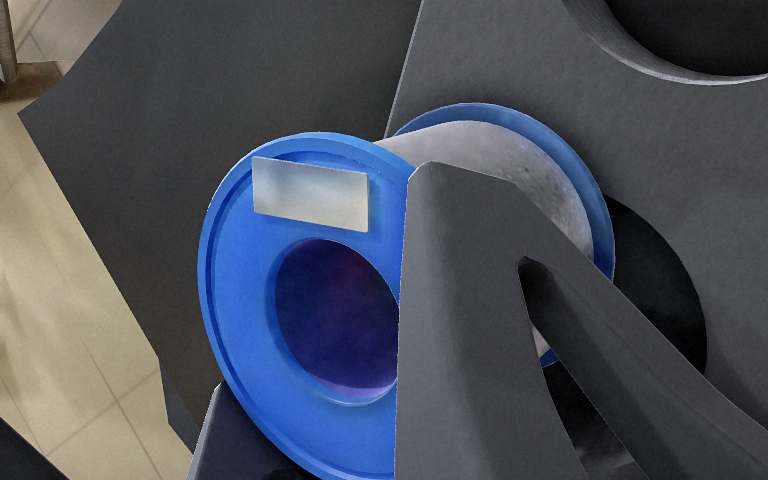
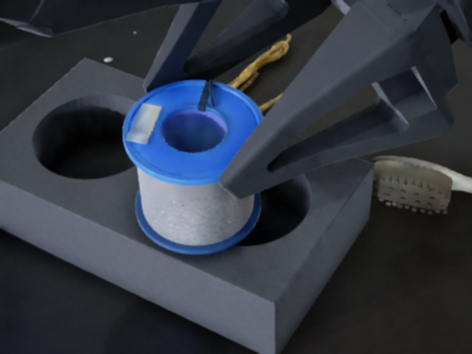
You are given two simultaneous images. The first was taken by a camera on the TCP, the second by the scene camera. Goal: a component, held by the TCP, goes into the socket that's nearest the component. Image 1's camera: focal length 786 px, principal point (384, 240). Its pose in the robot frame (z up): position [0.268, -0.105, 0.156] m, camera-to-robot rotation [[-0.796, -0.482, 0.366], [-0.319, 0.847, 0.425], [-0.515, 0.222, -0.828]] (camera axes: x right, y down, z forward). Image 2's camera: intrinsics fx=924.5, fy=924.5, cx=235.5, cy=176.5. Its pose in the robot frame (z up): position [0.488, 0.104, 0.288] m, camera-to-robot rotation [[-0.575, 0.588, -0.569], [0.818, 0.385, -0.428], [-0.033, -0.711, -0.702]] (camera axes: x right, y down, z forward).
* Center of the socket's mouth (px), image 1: (544, 330)
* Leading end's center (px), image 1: (479, 241)
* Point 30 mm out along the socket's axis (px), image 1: (470, 398)
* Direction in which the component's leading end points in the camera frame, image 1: [0.56, -0.26, 0.79]
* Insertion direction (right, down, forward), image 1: [0.51, -0.22, 0.83]
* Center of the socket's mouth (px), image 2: (243, 195)
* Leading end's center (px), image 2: (198, 205)
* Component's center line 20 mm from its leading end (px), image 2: (196, 169)
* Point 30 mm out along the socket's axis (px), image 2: (241, 137)
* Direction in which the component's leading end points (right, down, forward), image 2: [0.00, 0.66, 0.75]
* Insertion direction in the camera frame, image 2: [0.03, 0.71, 0.70]
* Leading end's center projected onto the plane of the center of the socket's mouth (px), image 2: (198, 210)
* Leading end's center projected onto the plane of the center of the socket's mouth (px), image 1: (486, 237)

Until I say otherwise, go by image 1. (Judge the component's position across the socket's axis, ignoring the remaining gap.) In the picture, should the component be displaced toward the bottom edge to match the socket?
Yes

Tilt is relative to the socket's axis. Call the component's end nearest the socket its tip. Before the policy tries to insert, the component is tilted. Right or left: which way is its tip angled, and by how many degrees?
Right, 3 degrees

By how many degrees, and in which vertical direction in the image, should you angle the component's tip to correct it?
2° down

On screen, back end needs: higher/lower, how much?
Higher, 2°
